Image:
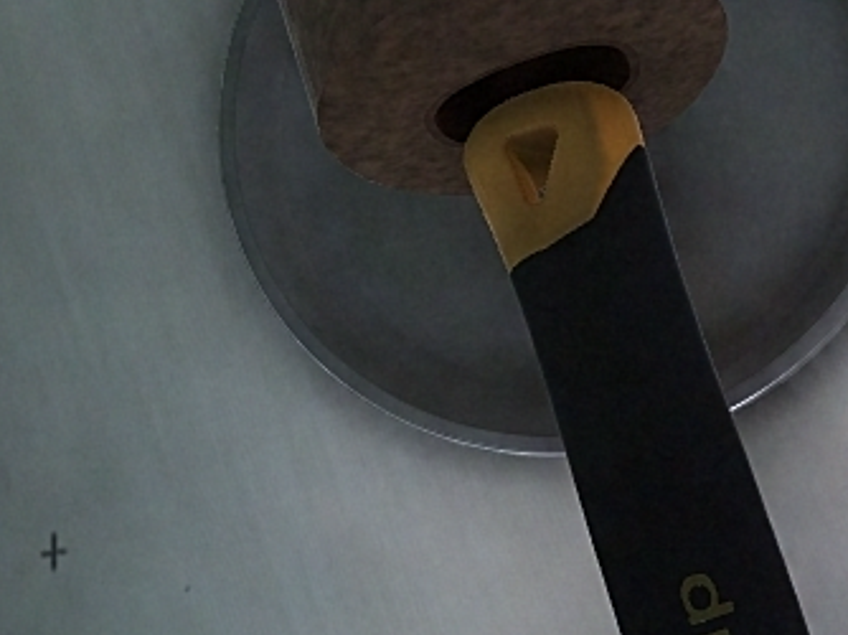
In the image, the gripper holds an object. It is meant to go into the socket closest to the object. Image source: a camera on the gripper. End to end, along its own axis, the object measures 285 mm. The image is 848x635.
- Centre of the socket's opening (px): (534, 97)
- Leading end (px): (541, 111)
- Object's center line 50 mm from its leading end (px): (608, 325)
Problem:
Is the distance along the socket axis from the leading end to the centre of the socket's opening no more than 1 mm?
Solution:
Yes
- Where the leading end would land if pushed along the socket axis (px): (540, 108)
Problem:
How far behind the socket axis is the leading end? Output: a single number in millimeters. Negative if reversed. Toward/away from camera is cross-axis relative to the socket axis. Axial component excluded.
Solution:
5.0
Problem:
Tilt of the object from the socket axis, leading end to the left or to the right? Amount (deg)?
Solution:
Right, 1°
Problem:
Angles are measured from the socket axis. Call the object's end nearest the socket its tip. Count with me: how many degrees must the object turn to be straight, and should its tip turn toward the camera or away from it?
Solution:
7 degrees, toward the camera.
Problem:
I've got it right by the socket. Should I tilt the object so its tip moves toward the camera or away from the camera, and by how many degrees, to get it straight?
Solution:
Tip toward the camera, 7°
